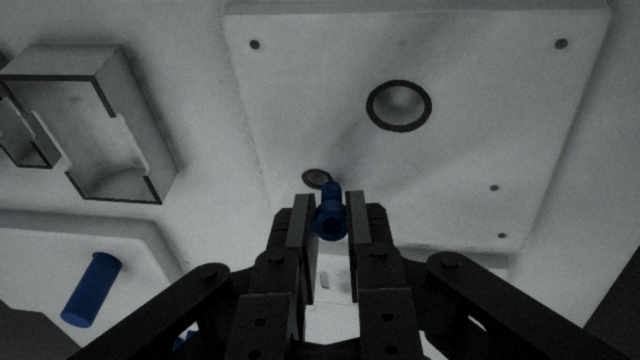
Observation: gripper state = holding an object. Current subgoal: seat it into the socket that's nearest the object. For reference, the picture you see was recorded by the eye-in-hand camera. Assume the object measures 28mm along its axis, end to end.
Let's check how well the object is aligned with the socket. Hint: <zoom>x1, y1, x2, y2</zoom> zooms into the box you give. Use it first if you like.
<zoom>260, 120, 400, 260</zoom>
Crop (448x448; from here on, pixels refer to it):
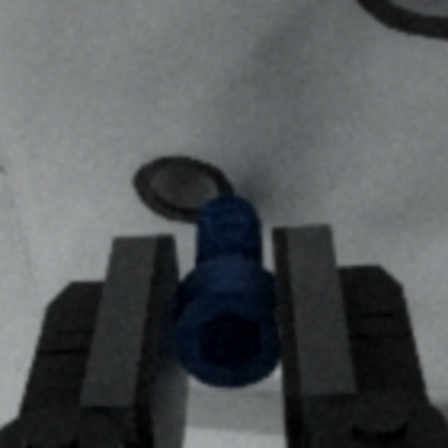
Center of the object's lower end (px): [228, 223]
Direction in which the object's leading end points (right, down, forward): [0.03, -0.43, 0.90]
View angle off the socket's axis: 48 degrees

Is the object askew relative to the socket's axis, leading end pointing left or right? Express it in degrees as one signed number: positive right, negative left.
-4

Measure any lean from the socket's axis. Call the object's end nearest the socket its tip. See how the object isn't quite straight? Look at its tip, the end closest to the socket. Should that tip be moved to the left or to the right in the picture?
Right
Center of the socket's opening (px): [184, 190]

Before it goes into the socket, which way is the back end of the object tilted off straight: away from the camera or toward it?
The back end is tilted 23° toward the camera.

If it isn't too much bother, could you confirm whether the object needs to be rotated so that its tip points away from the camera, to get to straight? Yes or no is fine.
No
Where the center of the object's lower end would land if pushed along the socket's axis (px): [232, 203]
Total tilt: 24 degrees
